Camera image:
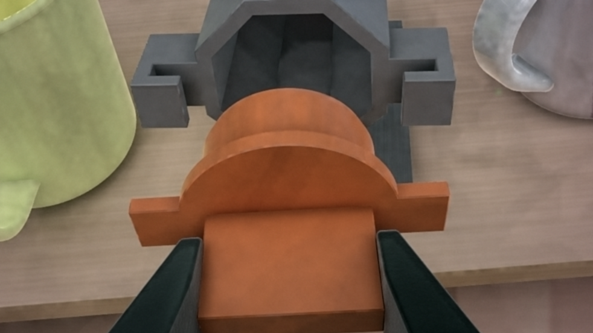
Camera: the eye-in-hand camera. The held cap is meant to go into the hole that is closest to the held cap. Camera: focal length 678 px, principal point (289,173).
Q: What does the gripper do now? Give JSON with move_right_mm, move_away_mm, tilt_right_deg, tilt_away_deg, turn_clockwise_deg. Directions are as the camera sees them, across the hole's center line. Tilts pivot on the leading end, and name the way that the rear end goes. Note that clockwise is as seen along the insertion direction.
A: {"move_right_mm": -0.4, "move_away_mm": -0.3, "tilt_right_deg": -5, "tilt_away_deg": -4, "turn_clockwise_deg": 0}
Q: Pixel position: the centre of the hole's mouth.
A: (293,83)
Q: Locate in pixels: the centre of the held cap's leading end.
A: (288,146)
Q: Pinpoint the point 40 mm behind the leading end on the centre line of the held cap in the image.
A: (291,297)
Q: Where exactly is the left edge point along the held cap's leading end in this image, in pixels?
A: (208,143)
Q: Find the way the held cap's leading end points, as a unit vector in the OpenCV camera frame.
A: [-0.02, -0.74, 0.67]
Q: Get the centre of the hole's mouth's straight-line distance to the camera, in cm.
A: 17.4 cm
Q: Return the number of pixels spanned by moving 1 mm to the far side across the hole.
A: 3.2
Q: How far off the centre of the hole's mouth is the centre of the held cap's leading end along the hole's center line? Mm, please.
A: 23.8 mm
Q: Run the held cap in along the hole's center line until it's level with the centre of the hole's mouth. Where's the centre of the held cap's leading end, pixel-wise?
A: (294,84)
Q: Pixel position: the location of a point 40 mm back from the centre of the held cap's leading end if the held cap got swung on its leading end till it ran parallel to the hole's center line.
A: (273,288)
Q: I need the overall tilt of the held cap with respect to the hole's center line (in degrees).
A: 6°
